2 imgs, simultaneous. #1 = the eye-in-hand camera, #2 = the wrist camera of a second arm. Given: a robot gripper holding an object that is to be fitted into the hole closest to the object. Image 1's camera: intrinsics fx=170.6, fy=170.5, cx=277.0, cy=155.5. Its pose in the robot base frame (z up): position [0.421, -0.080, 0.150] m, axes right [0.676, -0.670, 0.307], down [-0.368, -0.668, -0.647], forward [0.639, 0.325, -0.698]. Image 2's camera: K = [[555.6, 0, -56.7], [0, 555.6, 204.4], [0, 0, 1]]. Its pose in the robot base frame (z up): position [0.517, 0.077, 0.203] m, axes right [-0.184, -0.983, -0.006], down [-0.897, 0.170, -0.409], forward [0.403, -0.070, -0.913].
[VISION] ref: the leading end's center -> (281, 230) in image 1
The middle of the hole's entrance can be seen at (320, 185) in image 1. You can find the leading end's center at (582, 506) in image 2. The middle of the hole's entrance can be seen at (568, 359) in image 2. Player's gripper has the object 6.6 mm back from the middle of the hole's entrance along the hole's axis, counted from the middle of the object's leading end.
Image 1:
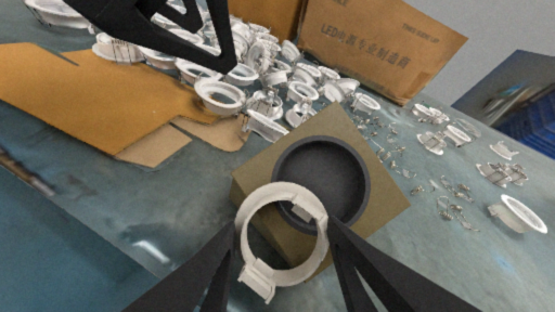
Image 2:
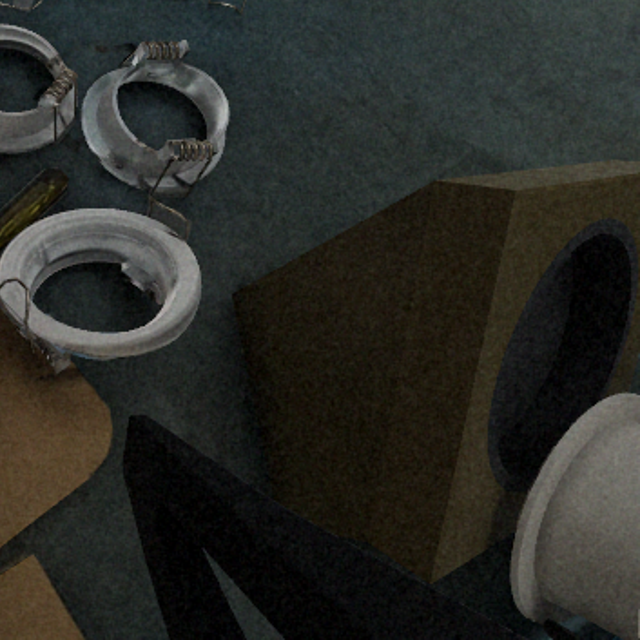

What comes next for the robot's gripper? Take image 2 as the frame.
Swing the object's back end 5 degrees further from the camera, pivoting on its leading end. Move the object 33 mm toward the top of the picture and 22 mm nearer to the camera. Then guide it straight in.
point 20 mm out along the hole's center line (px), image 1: (330, 189)
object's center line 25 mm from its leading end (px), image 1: (283, 245)
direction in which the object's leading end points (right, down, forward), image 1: [0.00, 0.13, 0.99]
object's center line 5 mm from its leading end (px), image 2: (611, 520)
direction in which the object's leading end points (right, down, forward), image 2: [-0.34, -0.16, 0.93]
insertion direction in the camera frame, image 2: [-0.41, -0.19, 0.89]
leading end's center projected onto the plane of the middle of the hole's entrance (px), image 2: (546, 490)
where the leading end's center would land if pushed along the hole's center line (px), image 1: (281, 226)

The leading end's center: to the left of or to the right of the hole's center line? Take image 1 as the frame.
left

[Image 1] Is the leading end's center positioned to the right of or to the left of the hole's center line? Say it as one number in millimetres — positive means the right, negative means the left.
-27
